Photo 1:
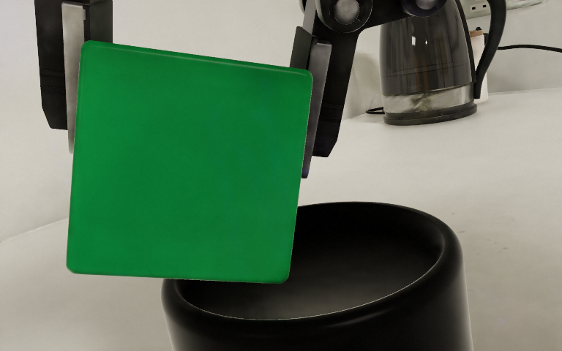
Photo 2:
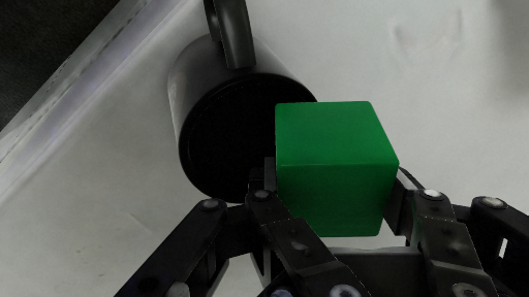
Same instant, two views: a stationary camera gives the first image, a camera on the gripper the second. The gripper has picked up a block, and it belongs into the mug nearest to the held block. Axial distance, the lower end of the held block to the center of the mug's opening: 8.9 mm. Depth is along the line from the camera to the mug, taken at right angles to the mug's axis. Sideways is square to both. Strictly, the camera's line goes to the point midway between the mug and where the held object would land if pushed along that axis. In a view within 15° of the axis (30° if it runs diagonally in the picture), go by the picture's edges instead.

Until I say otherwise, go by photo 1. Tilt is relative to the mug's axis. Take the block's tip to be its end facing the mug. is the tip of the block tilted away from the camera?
no

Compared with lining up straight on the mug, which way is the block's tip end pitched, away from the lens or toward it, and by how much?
Toward the lens, 5°

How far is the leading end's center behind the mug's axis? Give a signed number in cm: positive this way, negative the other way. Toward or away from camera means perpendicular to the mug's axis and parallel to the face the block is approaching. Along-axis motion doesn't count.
-0.56

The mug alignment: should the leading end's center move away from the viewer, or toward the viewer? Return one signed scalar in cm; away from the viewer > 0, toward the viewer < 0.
0.56

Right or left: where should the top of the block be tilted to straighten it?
left

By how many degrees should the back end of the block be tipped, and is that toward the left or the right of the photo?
17°, toward the left.

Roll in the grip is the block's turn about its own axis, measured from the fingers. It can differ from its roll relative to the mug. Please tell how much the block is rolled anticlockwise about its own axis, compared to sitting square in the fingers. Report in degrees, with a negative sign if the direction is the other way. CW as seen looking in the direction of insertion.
1

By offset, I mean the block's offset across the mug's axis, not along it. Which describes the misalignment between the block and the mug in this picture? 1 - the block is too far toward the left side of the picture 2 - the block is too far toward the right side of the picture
1

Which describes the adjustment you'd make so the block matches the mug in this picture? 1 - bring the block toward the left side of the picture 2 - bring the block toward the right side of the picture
2
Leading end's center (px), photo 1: (183,250)
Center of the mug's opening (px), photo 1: (305,246)
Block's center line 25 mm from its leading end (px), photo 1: (191,160)
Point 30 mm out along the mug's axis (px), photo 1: (289,148)
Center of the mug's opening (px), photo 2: (257,148)
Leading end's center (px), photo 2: (319,138)
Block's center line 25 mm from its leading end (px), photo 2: (325,168)
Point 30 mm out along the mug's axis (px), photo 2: (272,180)
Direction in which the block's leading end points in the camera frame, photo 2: [0.01, -0.62, 0.78]
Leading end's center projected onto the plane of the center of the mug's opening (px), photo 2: (313,131)
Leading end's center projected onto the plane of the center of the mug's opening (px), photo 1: (189,279)
